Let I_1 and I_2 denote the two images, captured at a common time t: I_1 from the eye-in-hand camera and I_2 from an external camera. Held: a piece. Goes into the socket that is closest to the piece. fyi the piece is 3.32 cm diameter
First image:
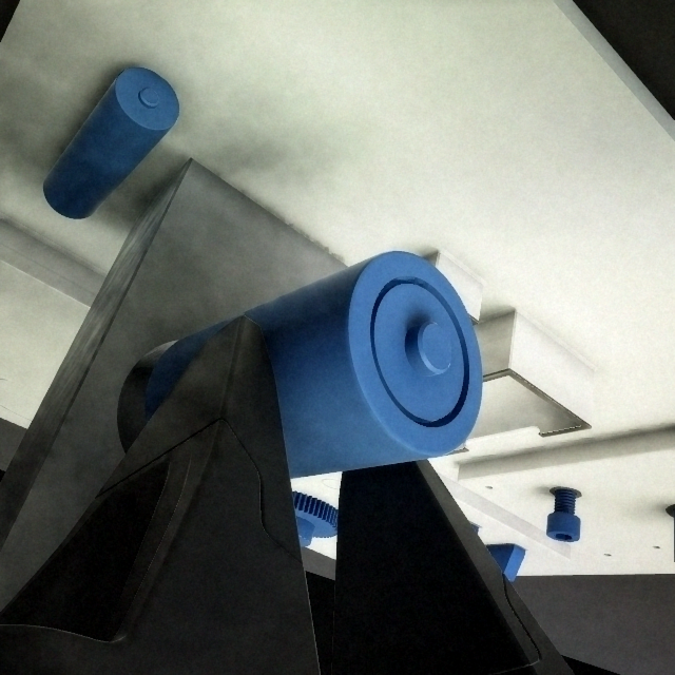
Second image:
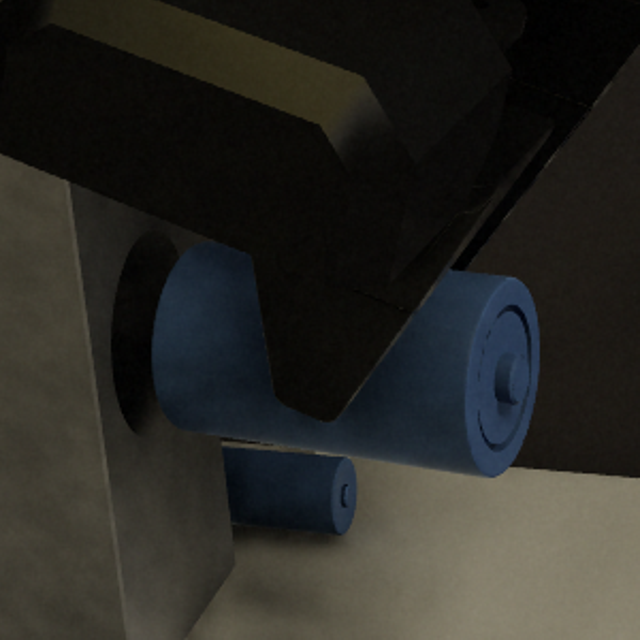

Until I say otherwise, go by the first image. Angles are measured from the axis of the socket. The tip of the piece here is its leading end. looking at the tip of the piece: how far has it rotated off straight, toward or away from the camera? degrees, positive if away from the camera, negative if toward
-6°

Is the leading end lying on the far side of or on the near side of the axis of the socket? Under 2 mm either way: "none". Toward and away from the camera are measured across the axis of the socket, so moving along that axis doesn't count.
none

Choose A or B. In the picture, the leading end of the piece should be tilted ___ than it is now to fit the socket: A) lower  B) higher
A

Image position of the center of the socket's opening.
[198, 418]

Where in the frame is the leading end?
[212, 410]

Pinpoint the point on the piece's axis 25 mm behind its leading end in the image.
[288, 388]

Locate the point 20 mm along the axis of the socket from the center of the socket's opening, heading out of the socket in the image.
[243, 399]

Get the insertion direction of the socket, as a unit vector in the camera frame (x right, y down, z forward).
[-0.60, 0.28, 0.75]

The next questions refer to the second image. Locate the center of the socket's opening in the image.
[151, 333]

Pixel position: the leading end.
[192, 335]

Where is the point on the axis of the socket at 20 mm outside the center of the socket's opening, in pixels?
[258, 339]

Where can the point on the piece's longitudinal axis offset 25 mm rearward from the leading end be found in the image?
[322, 353]

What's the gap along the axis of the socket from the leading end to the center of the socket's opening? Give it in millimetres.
8 mm

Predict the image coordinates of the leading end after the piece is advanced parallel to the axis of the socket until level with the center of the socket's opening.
[152, 333]

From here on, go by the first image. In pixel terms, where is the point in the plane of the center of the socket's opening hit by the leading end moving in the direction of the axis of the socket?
[196, 417]

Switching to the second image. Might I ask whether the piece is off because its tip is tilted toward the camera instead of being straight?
No

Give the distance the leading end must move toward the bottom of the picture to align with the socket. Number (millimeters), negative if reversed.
0
